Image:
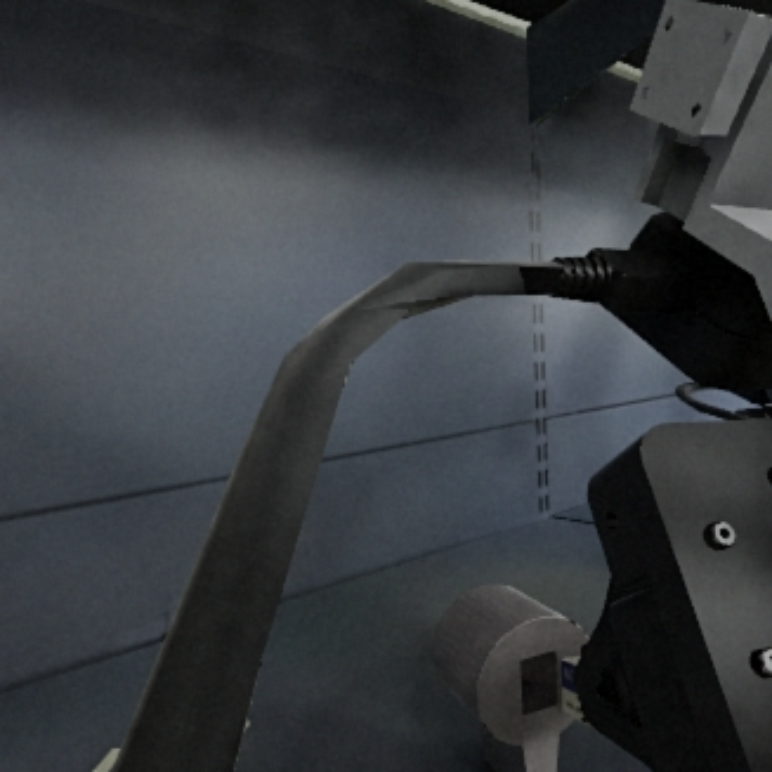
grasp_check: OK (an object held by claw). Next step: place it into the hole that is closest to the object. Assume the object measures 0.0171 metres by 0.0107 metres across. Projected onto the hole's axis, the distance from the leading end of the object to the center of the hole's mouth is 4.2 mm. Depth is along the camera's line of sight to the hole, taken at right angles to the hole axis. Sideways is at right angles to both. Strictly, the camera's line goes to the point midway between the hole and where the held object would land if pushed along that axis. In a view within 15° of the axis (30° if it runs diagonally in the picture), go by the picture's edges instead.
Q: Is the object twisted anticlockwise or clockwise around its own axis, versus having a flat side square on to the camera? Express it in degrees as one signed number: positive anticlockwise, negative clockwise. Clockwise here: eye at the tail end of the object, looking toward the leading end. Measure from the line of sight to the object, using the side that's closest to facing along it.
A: 30
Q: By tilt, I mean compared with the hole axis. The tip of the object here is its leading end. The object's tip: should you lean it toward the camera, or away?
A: toward
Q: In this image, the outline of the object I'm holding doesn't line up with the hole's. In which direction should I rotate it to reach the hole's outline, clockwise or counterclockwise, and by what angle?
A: Counterclockwise, 6°.
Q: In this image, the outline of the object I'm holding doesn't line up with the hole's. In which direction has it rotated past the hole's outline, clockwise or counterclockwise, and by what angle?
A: Clockwise, 6°.
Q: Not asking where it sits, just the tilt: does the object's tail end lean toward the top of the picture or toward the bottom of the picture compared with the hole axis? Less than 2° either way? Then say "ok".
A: Up
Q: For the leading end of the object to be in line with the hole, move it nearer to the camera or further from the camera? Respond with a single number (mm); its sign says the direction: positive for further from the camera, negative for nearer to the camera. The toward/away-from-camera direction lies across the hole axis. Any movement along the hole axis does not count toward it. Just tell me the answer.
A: -8
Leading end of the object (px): (575, 682)
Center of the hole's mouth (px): (539, 683)
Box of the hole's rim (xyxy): [520, 649, 557, 716]
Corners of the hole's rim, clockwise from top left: (520, 660), (556, 649), (557, 704), (522, 716)
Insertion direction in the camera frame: [-0.35, -0.22, 0.91]
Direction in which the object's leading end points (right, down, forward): [-0.32, -0.06, 0.95]
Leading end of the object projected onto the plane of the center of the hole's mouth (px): (567, 677)
